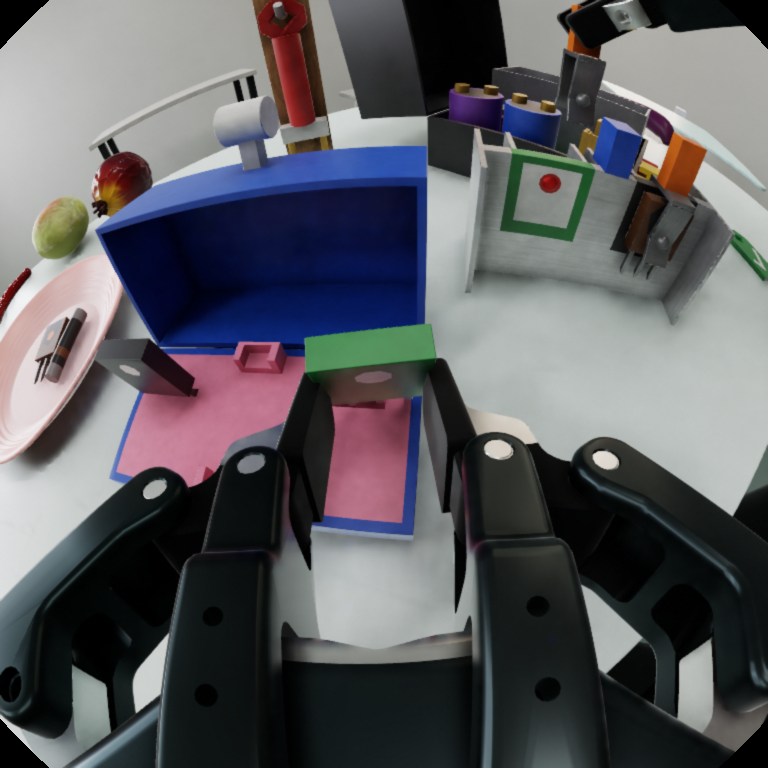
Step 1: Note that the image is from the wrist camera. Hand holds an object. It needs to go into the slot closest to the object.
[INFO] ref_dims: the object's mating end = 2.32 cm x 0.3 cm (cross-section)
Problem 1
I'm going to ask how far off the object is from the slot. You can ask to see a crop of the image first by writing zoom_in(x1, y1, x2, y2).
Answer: zoom_in(300, 230, 520, 450)
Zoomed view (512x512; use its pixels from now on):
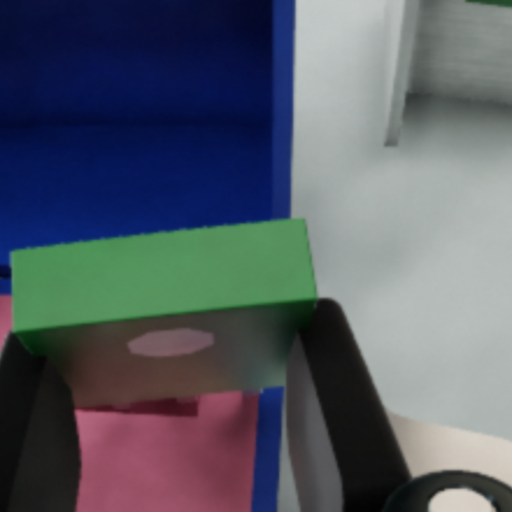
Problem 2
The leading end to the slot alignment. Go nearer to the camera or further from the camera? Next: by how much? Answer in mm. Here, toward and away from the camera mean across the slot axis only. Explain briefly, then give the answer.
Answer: Leading end at (188, 398), slot at (123, 402)
Gap along the axis ≈ 1.2 mm
Pushed straight in, it lands at (189, 402)
Its miss has a component of 15.5 px nearer to the camera
Scale that way ≈ 5.4 px/mm
Offset = 15.5 / 5.4 = 2.9 mm
=> 2.9 mm further
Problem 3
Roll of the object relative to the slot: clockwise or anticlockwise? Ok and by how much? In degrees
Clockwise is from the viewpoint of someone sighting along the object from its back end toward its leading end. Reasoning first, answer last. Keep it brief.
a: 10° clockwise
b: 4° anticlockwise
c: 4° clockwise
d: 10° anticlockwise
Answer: Across its leading end, its midline runs from (121, 405) to (255, 391)
Matched to the slot, that would run from (122, 394) to (255, 403)
So it's rolled about 10° anticlockwise
=> d
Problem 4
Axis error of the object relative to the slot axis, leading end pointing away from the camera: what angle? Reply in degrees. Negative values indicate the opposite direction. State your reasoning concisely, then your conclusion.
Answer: If it were straight, the object would be seen about 28° from end-on
It's seen about 14° from end-on
Its back end leans 28 - 14 = 14° nearer to the camera, so its leading end points further from the camera
=> 14
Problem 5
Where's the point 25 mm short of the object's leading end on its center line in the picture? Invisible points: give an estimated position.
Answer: (178, 355)
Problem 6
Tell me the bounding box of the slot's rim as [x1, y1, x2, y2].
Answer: [50, 387, 199, 416]
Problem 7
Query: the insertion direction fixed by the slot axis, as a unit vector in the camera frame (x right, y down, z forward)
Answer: [0.07, 0.51, 0.86]
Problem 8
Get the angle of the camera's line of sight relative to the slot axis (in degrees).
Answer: 29
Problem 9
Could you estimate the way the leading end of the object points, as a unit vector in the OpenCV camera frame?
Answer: [0.04, 0.28, 0.96]
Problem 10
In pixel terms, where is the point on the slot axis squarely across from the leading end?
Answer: (122, 399)
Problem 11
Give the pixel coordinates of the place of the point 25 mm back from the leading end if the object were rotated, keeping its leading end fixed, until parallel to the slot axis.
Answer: (173, 312)
